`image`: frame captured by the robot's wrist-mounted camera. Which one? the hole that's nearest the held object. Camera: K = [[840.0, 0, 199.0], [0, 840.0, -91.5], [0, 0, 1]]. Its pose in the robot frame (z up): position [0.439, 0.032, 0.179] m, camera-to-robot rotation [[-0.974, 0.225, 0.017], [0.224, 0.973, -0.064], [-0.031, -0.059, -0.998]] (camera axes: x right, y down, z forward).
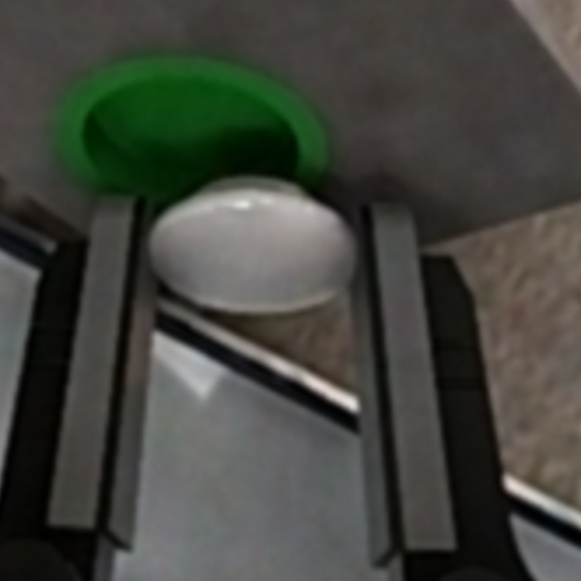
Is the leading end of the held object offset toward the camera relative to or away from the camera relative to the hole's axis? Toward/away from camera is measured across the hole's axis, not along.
away
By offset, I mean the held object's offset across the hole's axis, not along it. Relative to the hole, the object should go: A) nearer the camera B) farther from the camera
A
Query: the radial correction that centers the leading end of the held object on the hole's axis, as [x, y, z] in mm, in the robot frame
[7.1, -10.4, 6.8]
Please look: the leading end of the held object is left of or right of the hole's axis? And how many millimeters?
right, 9.8 mm
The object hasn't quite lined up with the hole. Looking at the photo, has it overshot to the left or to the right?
It has overshot to the right.
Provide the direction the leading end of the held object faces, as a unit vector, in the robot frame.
[-0.19, -0.65, -0.74]
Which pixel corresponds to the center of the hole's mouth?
(189, 148)
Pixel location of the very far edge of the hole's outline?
(187, 209)
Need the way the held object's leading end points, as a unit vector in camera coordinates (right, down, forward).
[0.06, -0.63, 0.78]
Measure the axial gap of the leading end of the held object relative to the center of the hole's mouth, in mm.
2.9 mm
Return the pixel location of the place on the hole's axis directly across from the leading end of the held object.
(187, 166)
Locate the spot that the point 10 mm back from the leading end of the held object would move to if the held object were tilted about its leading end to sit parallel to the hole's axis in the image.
(250, 281)
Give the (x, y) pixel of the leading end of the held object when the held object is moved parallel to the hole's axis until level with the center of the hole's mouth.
(254, 197)
